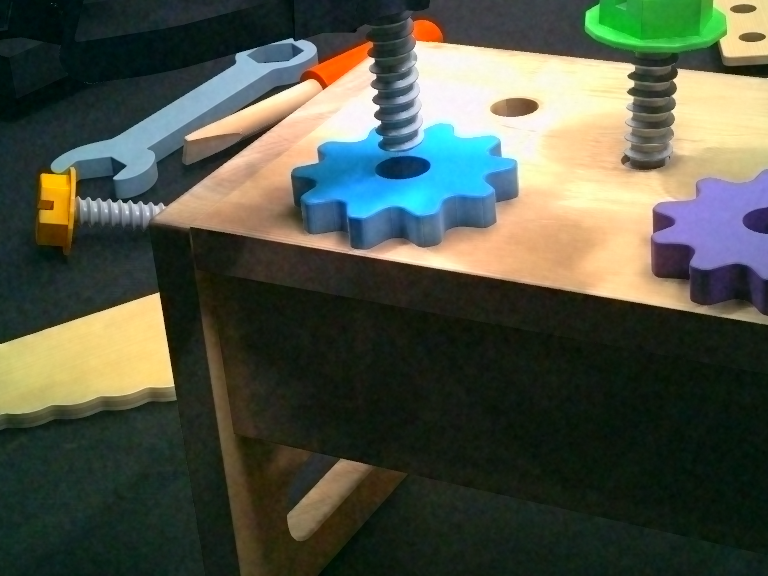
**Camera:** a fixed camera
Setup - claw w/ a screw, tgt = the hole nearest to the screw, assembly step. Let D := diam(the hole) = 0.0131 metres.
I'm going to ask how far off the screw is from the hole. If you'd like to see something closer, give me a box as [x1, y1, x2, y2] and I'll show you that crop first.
[250, 0, 500, 250]
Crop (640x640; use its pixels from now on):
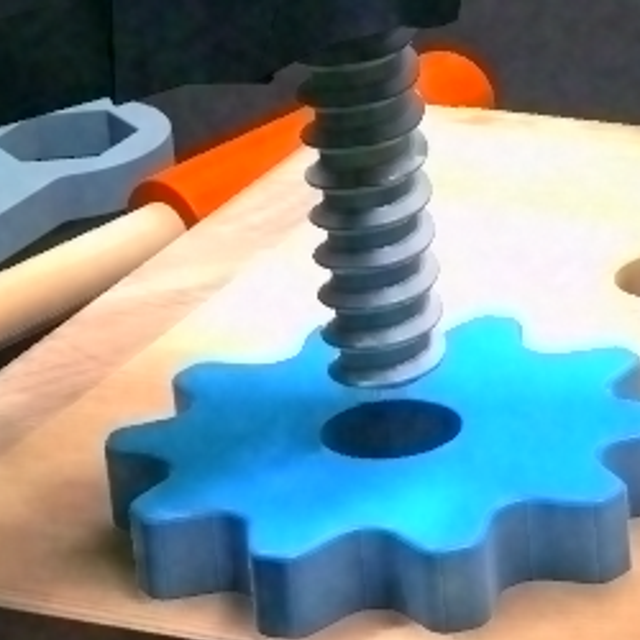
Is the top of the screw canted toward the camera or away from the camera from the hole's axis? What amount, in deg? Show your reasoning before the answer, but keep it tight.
If it were straight, the screw would be seen about 66° from end-on
It's seen about 63° from end-on
Its top leans 66 - 63 = 3° toward the camera, so its leading end points away from the camera
Answer: 3° toward
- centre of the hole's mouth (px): (390, 428)
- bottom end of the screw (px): (386, 372)
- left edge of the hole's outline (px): (319, 434)
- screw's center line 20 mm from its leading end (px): (367, 176)
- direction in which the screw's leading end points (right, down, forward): [0.09, 0.85, 0.52]
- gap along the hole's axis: 5.7 mm
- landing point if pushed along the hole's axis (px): (391, 428)
